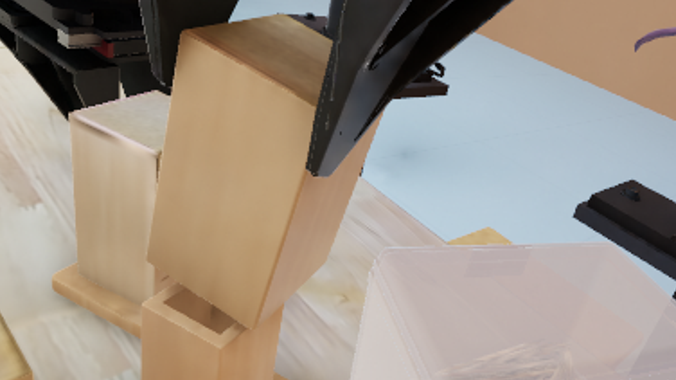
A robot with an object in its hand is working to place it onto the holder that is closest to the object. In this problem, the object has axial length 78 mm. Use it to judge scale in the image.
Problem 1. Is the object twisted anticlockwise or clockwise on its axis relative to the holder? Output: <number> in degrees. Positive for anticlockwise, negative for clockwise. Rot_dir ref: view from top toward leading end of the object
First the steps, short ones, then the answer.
Across its leading end, its midline runs from (193, 229) to (294, 293)
Matched to the holder, that would run from (195, 228) to (292, 295)
So it's rolled about 3° anticlockwise
Answer: 3

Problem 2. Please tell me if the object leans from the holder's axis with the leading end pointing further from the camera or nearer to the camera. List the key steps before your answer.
Leading end at (243, 261)
50 mm back along its center line: (276, 139)
If it were straight, that would be at (257, 126)
The difference has a component of 8.5 px nearer to the camera
At about 1.4 px/mm, that's 8.5 / 1.4 = 6.1 mm
Its top leans asin(6.1 / 50) = 7° that way, so its leading end points further from the camera
Answer: further

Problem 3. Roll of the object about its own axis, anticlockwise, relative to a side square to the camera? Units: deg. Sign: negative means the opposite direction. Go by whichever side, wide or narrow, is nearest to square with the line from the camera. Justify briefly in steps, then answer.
Across its leading end, its midline runs from (193, 229) to (294, 293)
Square to the camera, that would run from (176, 247) to (304, 274)
So it's rolled about 28° clockwise
Answer: -28

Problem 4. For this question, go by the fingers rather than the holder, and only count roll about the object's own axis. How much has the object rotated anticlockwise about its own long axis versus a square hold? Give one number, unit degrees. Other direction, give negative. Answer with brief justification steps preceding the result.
Across its leading end, its midline runs from (193, 229) to (294, 293)
Square in the fingers, that would run from (192, 229) to (294, 293)
So it's rolled about 0°
Answer: 0

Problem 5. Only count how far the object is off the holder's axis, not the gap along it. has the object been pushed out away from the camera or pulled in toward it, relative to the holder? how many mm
pushed out away from the camera, 11.7 mm

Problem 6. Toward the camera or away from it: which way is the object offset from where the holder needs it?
Away

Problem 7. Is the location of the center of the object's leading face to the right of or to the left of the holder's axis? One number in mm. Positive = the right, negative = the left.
6.8

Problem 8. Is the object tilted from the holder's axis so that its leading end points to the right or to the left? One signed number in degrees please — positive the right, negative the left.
-6

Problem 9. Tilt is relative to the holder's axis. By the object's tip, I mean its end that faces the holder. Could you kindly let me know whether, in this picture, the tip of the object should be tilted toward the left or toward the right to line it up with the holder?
The tip should be tilted toward the right.

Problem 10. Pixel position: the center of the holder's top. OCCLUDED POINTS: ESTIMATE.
(217, 299)

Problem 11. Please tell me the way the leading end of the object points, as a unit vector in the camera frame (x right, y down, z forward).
[-0.38, 0.78, 0.49]

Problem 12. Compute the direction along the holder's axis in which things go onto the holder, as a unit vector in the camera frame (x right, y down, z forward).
[-0.25, 0.86, 0.44]

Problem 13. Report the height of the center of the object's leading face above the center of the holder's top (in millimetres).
7.0 mm

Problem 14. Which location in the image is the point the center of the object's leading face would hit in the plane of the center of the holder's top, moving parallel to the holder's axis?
(241, 277)

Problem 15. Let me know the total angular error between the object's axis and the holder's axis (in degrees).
10 degrees
